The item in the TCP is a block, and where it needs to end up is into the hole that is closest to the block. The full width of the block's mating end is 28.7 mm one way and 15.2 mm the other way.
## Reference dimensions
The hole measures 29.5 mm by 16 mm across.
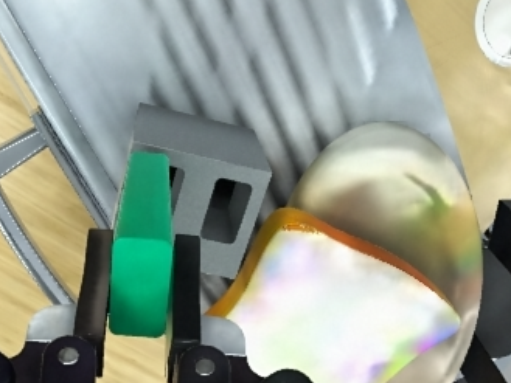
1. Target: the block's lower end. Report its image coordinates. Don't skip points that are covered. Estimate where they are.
(147, 187)
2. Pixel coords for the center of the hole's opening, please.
(158, 197)
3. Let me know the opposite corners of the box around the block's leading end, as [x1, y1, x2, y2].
[125, 151, 168, 222]
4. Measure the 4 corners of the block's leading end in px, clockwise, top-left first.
(130, 151), (168, 154), (163, 222), (125, 219)
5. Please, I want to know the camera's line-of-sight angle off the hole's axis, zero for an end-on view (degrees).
25 degrees
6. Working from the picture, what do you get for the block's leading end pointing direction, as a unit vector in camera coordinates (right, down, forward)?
[0.02, -0.26, 0.97]
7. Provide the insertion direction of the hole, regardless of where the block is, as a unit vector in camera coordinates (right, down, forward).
[0.03, -0.38, 0.92]
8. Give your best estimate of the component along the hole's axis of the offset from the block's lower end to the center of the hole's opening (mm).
8.0 mm
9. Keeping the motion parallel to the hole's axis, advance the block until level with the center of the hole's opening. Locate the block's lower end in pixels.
(147, 179)
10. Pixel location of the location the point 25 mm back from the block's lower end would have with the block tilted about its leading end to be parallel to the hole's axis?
(144, 215)
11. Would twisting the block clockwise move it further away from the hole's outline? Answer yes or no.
No
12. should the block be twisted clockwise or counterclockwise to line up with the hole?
clockwise
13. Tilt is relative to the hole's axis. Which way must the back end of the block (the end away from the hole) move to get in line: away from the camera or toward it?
Away from the camera
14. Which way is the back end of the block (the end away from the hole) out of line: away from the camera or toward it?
Toward it
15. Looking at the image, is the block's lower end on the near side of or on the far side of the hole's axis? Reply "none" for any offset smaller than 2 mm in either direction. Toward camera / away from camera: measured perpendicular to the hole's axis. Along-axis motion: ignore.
Near side
